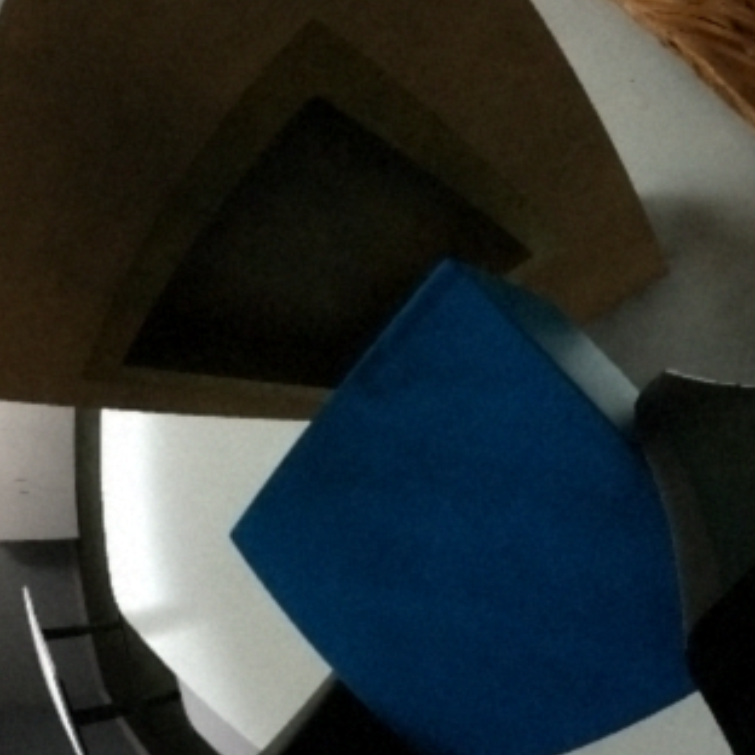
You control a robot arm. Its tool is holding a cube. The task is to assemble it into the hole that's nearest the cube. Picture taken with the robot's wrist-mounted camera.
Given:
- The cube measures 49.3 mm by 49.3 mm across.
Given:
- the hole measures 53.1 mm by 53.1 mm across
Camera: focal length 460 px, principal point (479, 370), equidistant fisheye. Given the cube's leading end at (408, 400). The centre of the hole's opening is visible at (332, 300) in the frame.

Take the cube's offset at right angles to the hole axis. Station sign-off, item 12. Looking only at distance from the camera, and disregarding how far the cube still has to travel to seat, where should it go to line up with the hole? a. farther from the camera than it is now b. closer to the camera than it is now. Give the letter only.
b

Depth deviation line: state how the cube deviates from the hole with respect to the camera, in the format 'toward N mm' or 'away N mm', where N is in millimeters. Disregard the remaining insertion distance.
away 6 mm

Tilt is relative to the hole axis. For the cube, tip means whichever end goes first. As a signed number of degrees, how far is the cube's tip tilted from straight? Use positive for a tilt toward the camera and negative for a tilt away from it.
+2.9°

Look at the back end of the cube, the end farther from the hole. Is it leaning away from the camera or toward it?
Away

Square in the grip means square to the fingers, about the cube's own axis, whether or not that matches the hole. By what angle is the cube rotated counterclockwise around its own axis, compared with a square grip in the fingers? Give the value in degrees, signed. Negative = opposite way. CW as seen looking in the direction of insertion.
-1.0

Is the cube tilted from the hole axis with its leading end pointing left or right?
left

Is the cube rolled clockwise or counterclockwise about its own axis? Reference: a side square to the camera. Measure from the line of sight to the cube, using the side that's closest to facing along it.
counterclockwise

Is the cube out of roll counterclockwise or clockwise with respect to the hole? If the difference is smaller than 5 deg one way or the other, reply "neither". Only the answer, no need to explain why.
neither

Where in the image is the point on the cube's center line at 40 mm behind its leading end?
(581, 591)

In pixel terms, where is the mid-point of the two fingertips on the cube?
(546, 554)

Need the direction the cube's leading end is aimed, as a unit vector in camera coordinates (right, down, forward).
[-0.66, -0.72, 0.20]

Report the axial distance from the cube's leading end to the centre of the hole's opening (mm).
18 mm

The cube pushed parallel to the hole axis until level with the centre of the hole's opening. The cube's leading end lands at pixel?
(374, 305)
